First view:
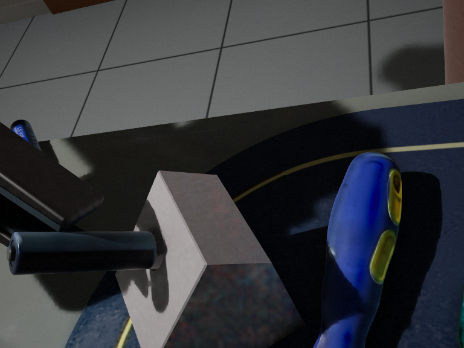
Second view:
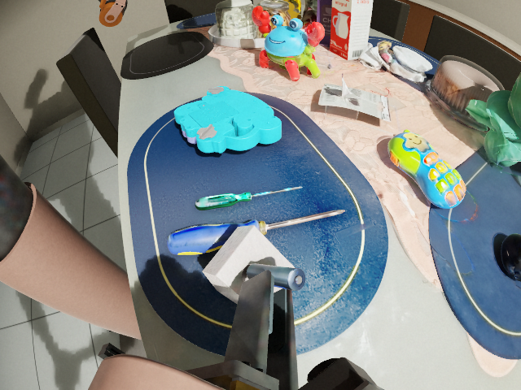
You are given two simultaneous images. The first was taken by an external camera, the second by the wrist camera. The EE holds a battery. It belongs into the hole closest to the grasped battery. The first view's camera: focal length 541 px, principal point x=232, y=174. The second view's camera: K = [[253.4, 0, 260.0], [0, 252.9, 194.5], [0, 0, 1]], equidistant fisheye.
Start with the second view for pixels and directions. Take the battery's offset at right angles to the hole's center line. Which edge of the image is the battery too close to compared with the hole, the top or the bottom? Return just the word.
top
